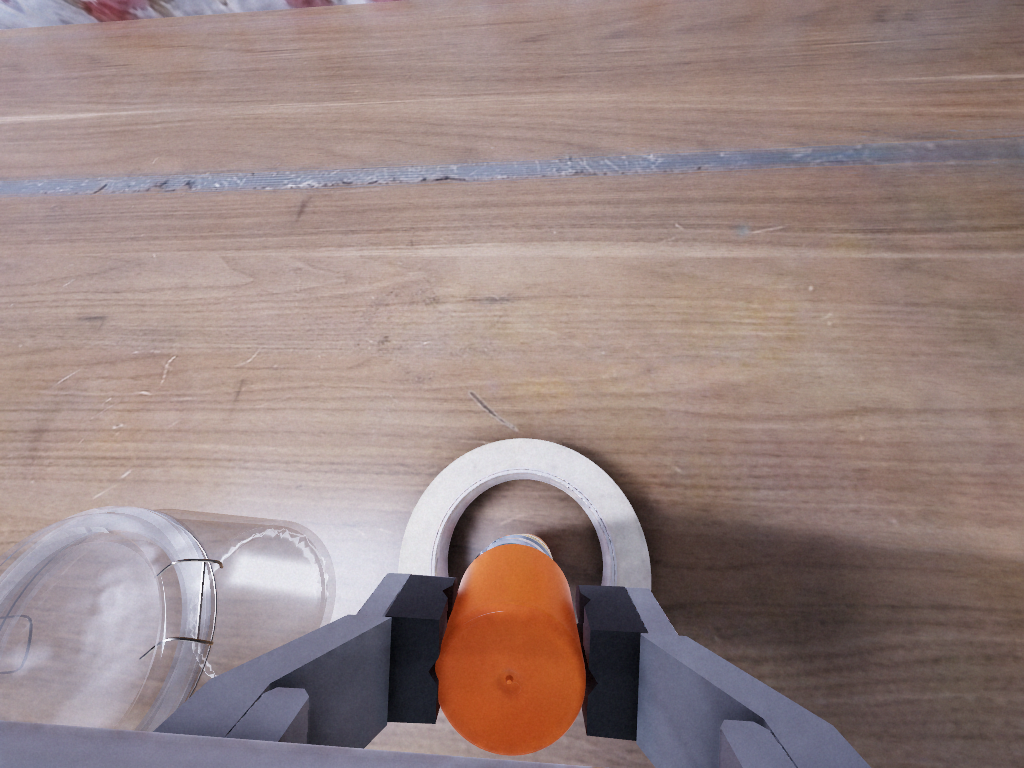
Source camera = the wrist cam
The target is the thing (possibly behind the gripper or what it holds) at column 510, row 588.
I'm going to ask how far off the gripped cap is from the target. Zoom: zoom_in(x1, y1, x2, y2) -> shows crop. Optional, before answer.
zoom_in(370, 450, 630, 710)
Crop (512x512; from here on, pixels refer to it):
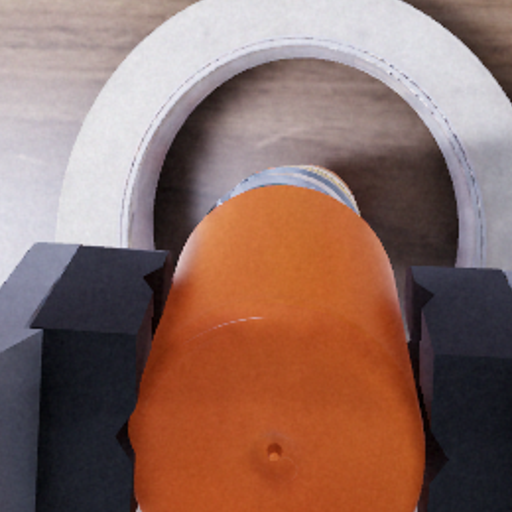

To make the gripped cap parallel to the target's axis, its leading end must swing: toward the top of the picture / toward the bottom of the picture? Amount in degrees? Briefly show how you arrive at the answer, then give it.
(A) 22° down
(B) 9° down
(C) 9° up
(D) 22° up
Leading end at [284, 295]
20 mm back along its center line: [276, 421]
If it were straight, that would be at [268, 331]
The difference has a component of 94.2 px toward the bottom of the picture
At about 12.69 px/mm, that's 94.2 / 12.69 = 7.4 mm
Its back end leans asin(7.4 / 20) = 22° that way, so its leading end points toward the top of the picture
So: A

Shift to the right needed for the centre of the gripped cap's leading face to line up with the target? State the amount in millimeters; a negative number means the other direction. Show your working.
Leading end at [284, 295], target at [277, 271]
Gap along the axis ≈ 12.3 mm
Pushed straight on, it lands at [290, 279]
Its miss has a component of 13.6 px to the right
Scale that way ≈ 7.35 px/mm
Offset = 13.6 / 7.35 = 1.9 mm
So: -1.9

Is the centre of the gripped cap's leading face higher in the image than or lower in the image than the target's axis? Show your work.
Leading end at [284, 295], target at [277, 271]
Gap along the axis ≈ 12.3 mm
Pushed straight on, it lands at [290, 279]
Its miss has a component of 7.8 px toward the bottom of the picture
Scale that way ≈ 8.36 px/mm
Offset = 7.8 / 8.36 = 0.9 mm
So: lower

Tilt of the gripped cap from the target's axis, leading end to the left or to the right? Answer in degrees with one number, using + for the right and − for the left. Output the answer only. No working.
-2

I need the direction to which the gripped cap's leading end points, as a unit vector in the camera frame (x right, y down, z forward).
[0.04, 0.00, 1.00]
